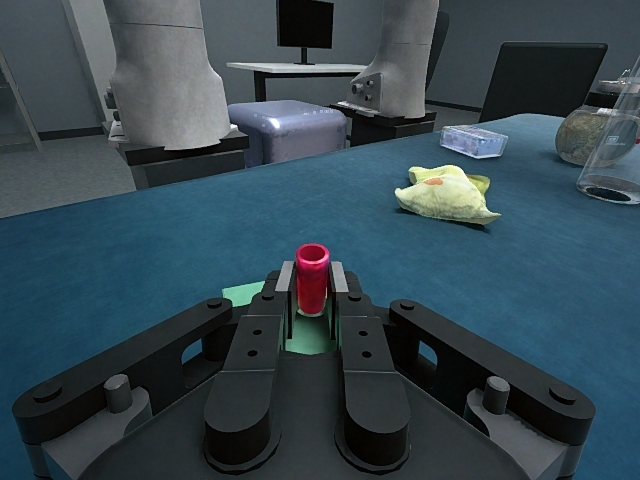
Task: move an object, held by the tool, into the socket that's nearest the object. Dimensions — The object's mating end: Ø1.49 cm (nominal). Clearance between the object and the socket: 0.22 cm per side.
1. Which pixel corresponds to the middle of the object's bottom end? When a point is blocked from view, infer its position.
[311, 304]
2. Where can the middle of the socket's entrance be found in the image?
[311, 304]
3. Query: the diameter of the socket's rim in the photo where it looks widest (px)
35 px
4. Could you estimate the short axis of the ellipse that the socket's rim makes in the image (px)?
25 px
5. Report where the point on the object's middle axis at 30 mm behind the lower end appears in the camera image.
[312, 262]
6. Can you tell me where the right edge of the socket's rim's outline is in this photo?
[329, 304]
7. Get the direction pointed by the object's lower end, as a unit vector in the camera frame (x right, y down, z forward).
[-0.02, 0.82, 0.58]
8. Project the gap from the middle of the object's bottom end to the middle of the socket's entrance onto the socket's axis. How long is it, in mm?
2.0 mm
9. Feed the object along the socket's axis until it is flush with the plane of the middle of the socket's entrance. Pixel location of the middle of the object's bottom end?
[311, 307]
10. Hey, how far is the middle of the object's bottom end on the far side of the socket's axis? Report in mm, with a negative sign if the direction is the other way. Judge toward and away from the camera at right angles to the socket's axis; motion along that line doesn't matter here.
-2.8
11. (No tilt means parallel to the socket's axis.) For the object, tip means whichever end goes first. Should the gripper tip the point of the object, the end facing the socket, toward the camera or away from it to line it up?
Toward the camera
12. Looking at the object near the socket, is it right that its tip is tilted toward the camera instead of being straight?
No
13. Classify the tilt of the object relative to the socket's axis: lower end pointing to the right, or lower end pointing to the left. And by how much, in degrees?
Right, 0.9°
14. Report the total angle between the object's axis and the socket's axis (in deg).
3.7°
